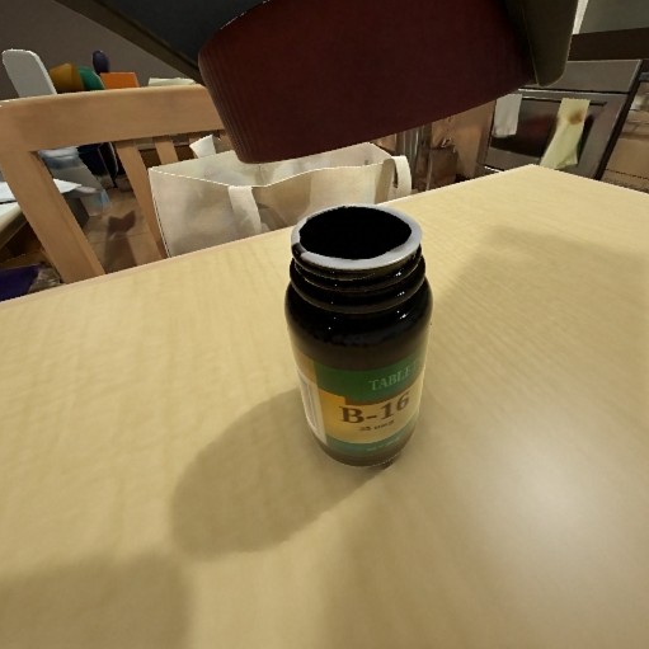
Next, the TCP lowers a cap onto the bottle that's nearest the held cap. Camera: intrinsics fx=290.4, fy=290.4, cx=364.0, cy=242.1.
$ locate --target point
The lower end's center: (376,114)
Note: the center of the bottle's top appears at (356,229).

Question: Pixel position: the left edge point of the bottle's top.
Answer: (291,230)

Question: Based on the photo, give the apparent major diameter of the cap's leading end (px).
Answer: 313 px

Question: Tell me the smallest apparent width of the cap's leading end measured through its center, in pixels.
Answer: 35 px

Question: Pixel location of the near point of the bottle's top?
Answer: (355,267)

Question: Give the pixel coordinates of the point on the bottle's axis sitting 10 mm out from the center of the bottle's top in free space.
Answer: (355,195)

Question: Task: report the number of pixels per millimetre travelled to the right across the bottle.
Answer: 3.6

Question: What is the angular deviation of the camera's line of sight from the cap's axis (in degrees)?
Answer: 85°

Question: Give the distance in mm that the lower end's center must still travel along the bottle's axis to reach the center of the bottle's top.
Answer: 32.7 mm

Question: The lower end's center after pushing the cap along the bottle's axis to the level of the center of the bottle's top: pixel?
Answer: (375,288)

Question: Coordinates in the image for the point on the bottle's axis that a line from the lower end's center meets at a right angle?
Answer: (352,98)

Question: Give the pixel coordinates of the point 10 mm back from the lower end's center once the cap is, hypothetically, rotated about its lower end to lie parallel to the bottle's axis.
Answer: (377,29)

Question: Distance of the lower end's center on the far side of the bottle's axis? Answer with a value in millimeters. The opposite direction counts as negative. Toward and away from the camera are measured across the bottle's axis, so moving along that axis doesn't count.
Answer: -25.4

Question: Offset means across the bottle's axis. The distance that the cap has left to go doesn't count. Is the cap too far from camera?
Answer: No

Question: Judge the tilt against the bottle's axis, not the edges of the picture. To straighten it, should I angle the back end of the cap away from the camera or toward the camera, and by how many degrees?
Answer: Toward the camera, 2 degrees

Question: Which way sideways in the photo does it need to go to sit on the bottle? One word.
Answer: left

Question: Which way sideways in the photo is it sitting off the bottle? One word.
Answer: right
